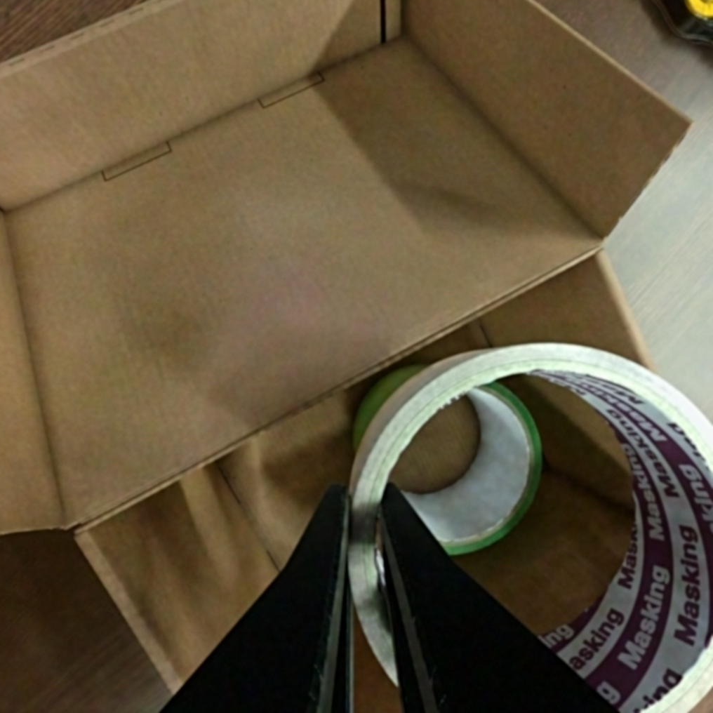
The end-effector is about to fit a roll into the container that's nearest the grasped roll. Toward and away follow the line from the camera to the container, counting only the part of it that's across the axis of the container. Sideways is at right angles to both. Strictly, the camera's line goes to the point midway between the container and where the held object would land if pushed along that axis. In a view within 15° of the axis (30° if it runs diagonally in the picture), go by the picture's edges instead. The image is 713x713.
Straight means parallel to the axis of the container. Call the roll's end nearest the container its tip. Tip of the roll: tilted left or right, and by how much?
Right by 2°

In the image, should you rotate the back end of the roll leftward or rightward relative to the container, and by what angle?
Rightward, 2°

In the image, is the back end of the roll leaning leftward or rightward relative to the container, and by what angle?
Leftward, 2°

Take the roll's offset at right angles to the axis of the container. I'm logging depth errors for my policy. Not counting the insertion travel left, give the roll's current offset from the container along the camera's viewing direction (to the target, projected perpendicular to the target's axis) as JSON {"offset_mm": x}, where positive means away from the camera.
{"offset_mm": -10.4}

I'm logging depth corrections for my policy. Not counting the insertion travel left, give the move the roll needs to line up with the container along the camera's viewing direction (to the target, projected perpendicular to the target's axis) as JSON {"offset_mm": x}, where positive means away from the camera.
{"offset_mm": 10.4}

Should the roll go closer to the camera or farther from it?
Farther

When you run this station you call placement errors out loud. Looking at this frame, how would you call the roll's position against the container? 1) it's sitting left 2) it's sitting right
2

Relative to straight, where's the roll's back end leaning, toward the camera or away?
It's leaning toward the camera.

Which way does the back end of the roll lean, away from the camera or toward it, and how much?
Toward the camera, 7 degrees.
